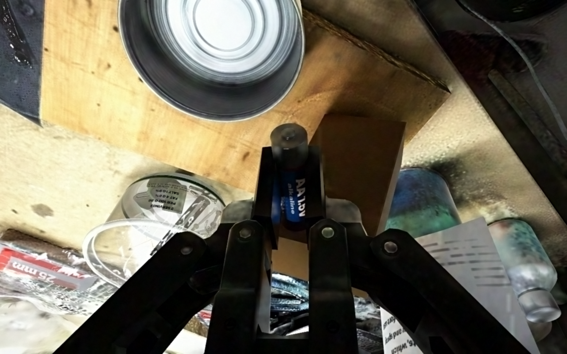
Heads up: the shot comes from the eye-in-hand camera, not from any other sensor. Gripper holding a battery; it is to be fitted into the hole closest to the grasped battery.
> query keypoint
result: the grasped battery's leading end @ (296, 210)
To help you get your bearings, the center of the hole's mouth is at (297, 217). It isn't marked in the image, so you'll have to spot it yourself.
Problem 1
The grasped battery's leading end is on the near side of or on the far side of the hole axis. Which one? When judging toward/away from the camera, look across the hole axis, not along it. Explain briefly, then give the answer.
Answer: Leading end at (296, 210), hole at (297, 217)
Gap along the axis ≈ 3.5 mm
Pushed straight in, it lands at (297, 214)
Its miss has a component of 2.9 px to the far side
Scale that way ≈ 1.59 px/mm
Offset = 2.9 / 1.59 = 1.8 mm
So: far side
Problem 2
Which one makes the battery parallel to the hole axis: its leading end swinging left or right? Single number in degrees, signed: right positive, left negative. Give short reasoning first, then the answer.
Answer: Leading end at (296, 210)
50 mm back along its center line: (288, 132)
If it were straight, that would be at (280, 125)
The difference has a component of 6.2 px right
At about 2.67 px/mm, that's 6.2 / 2.67 = 2.3 mm
Its tail end leans asin(2.3 / 50) = 3° that way, so its leading end points left
So: +3
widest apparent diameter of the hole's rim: 34 px
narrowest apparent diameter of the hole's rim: 26 px
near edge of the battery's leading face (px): (298, 222)
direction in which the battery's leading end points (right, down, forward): [0.09, 0.64, 0.76]
